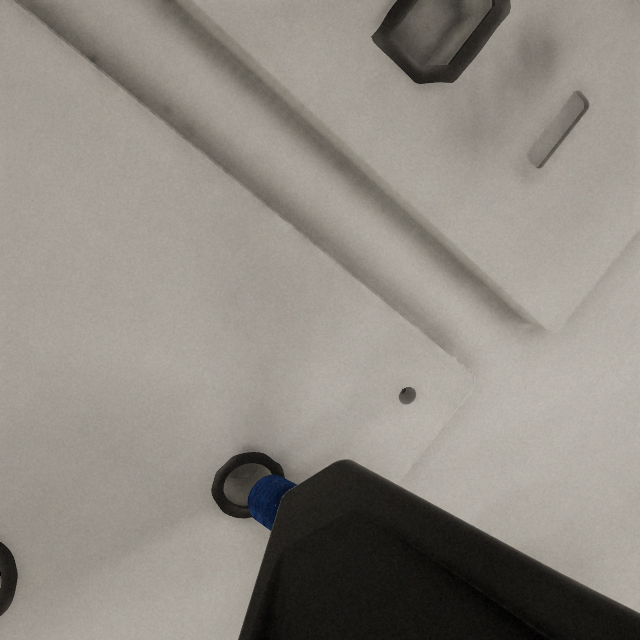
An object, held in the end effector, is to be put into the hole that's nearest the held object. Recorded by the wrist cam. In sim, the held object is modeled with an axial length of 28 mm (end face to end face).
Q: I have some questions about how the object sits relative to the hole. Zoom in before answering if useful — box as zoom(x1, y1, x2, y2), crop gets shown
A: zoom(180, 400, 340, 560)
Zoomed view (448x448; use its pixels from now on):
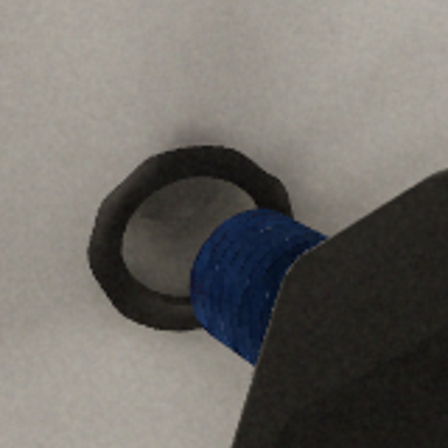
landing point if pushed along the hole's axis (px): [237, 242]

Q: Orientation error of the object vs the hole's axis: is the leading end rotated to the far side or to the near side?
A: far side
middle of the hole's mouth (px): [193, 241]
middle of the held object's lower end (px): [248, 275]
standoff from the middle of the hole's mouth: 4 mm

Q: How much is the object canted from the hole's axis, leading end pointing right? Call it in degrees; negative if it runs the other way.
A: -18.4
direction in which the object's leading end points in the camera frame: [-0.50, 0.05, 0.87]

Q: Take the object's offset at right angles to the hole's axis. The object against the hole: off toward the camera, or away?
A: away

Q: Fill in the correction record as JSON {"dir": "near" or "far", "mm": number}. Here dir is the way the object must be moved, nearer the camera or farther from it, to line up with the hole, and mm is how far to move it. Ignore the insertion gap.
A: {"dir": "near", "mm": 1}
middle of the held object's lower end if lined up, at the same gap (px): [203, 274]
